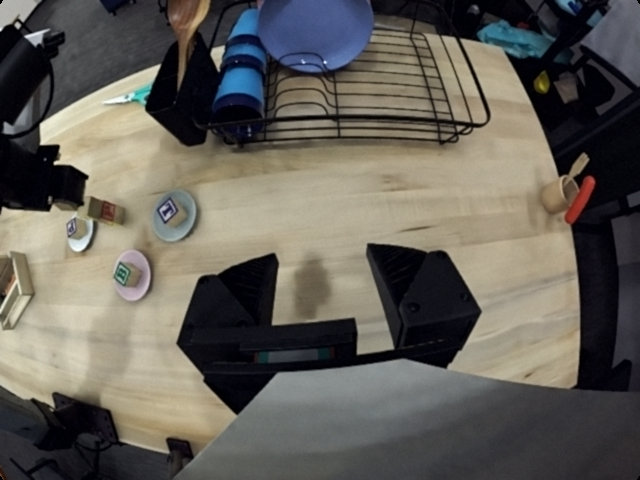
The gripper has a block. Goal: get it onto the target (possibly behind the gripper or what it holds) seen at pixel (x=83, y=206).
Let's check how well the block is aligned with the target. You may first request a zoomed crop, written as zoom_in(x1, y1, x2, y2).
zoom_in(40, 160, 140, 260)
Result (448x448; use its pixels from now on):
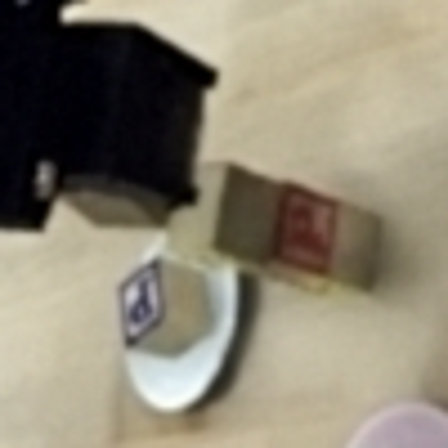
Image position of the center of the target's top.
[194, 206]
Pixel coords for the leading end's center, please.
[141, 186]
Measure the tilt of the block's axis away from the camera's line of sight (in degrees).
39°
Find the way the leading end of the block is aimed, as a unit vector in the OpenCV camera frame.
[-0.33, 0.26, 0.91]
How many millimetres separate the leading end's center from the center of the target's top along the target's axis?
25 mm
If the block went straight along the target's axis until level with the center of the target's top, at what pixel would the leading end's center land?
[193, 206]
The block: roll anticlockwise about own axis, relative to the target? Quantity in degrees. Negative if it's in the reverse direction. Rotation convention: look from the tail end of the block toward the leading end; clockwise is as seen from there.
2
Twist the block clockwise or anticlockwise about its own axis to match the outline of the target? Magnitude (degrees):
clockwise, 2°
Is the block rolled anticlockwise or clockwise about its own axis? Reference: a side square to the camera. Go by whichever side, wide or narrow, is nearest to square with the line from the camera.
anticlockwise
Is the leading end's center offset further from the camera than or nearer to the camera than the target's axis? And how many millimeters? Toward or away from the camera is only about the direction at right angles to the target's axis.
Unclear from this view: somewhere between 2 mm nearer and 10 mm further. A closer look or another angle would help.
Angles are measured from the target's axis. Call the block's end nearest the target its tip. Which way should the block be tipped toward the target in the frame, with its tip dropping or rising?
rising
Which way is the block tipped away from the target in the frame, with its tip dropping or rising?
dropping
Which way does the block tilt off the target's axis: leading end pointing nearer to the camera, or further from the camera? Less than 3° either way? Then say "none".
further
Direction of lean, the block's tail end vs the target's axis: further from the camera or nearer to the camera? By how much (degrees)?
nearer, 18°
